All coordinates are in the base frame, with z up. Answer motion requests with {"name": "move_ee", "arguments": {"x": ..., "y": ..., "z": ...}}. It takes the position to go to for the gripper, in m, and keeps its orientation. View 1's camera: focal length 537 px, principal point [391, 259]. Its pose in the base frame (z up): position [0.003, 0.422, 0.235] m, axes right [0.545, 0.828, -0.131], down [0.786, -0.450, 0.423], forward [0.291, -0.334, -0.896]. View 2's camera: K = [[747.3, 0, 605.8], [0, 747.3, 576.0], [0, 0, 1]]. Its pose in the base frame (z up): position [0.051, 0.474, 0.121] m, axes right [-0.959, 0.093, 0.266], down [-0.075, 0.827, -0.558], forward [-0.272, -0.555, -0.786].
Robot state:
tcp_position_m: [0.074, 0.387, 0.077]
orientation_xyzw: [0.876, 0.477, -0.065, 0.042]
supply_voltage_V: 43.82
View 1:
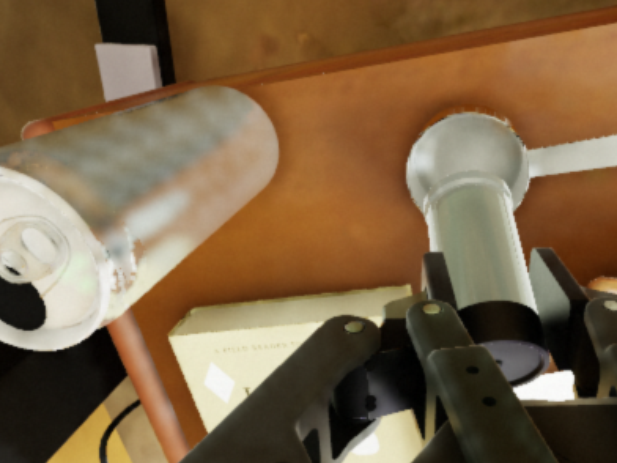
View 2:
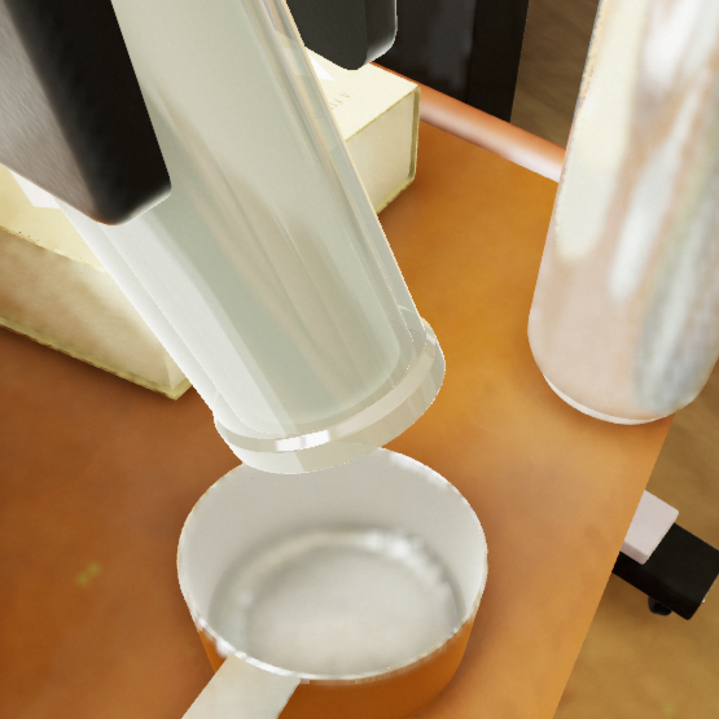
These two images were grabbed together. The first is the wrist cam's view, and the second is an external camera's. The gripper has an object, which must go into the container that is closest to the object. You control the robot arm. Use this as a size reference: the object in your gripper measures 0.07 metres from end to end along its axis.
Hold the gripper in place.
{"name": "move_ee", "arguments": {"x": 0.074, "y": 0.387, "z": 0.077}}

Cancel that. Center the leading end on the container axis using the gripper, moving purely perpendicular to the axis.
{"name": "move_ee", "arguments": {"x": 0.074, "y": 0.387, "z": 0.077}}
